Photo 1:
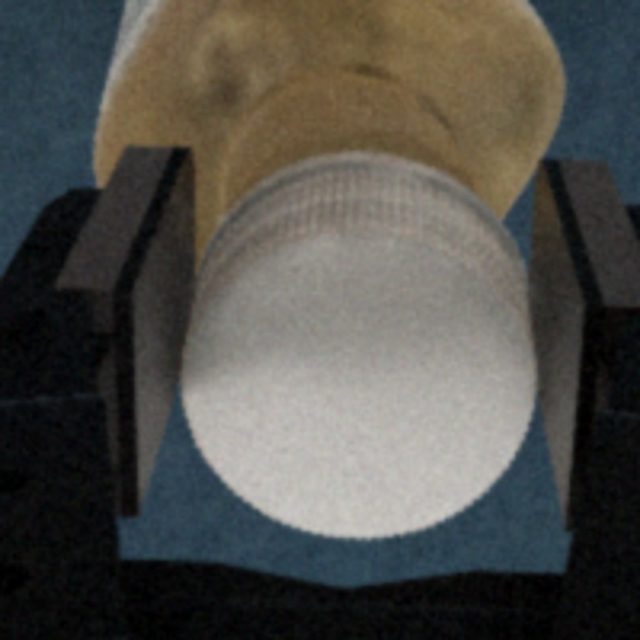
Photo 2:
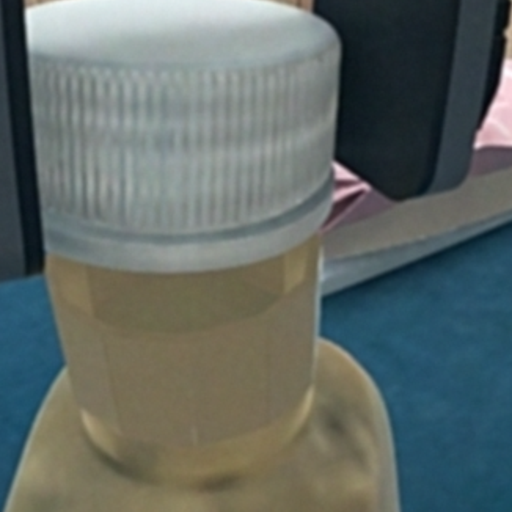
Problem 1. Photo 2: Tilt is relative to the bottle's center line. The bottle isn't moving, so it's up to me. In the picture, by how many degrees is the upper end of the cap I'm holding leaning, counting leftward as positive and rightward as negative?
-6°
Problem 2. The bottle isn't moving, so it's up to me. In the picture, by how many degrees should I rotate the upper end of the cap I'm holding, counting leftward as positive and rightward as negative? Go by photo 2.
6°
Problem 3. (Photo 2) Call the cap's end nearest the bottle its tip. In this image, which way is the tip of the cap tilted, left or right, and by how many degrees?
Left, 6 degrees
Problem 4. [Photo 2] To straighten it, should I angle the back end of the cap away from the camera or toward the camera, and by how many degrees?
Toward the camera, 2 degrees
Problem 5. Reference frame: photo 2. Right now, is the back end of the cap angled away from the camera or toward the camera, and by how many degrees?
Away from the camera, 2 degrees
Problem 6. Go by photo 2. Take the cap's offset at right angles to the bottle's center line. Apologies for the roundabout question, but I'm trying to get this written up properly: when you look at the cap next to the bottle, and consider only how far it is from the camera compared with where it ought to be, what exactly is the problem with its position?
It's too far from the camera
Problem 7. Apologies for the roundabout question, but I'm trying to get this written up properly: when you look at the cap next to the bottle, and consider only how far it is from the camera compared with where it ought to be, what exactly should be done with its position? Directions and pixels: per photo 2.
Move it closer to the camera
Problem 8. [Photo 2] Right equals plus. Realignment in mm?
1.1 mm
